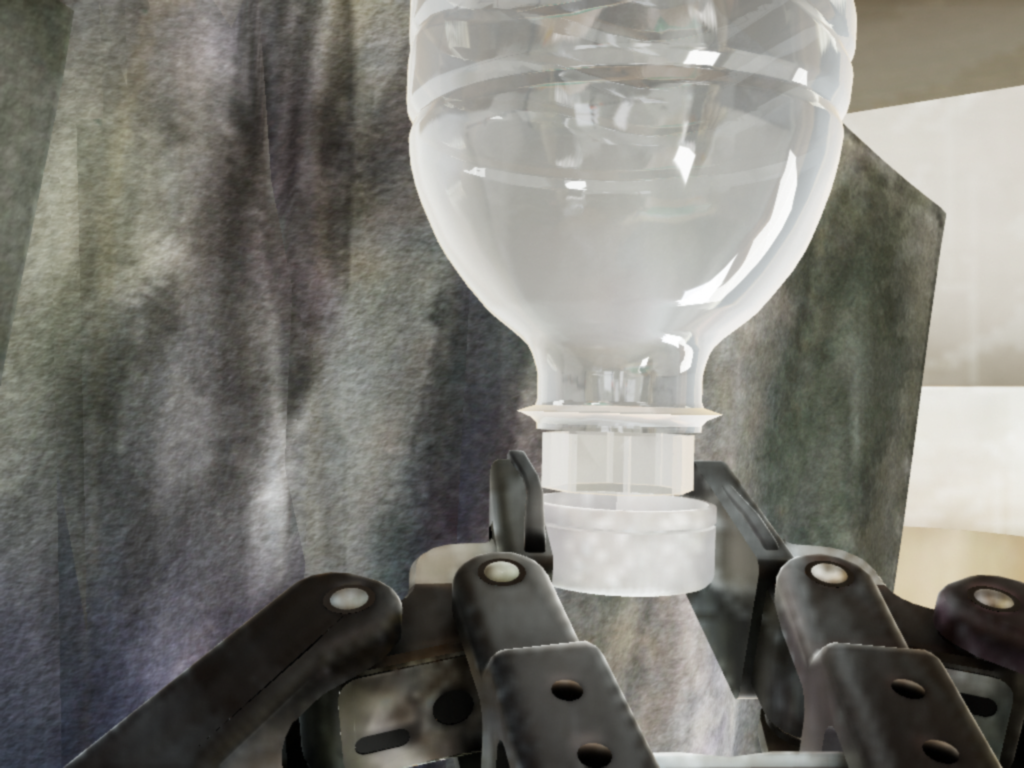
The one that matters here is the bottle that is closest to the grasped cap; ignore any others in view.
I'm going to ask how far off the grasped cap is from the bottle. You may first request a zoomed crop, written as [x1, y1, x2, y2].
[430, 350, 760, 680]
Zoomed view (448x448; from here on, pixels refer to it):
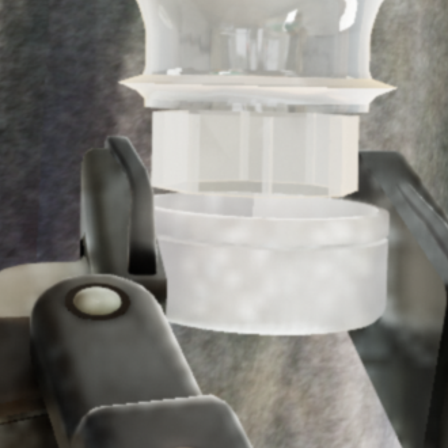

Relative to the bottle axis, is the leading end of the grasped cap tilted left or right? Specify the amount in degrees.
0°

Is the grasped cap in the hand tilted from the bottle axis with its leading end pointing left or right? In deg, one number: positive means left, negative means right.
0

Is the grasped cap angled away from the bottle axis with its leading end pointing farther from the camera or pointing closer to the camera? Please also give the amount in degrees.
closer, 1°
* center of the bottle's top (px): (255, 188)
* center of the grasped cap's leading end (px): (260, 204)
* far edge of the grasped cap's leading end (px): (260, 192)
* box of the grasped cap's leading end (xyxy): [134, 191, 389, 220]
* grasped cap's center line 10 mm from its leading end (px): (258, 292)
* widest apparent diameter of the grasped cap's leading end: 255 px
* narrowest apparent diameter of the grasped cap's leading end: 27 px
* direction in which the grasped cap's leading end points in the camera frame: [0.03, -1.00, 0.01]
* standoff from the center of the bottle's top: 2 mm
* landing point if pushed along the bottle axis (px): (261, 188)
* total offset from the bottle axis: 1 mm
